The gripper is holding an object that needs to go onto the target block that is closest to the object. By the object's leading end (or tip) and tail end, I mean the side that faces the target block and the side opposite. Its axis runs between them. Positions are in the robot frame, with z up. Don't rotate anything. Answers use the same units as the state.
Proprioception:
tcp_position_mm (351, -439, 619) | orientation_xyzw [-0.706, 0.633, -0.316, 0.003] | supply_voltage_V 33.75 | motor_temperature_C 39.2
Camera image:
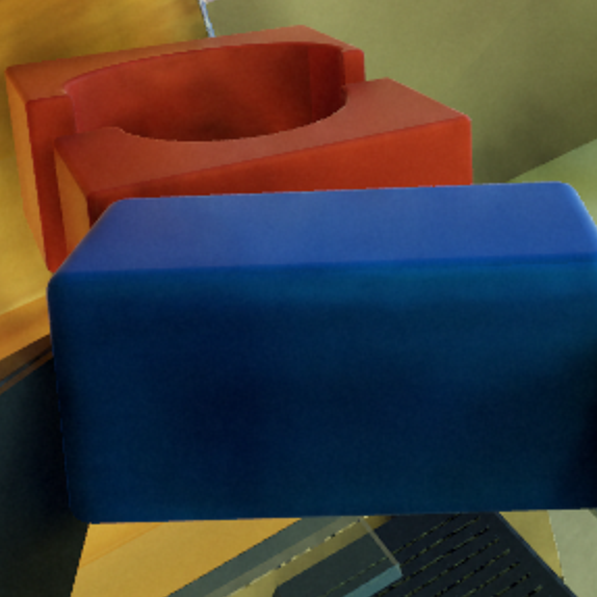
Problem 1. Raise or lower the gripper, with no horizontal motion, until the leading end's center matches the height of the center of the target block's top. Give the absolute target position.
(351, -439, 603)
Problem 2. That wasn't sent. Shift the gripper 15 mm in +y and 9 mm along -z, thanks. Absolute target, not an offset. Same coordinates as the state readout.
(351, -424, 610)
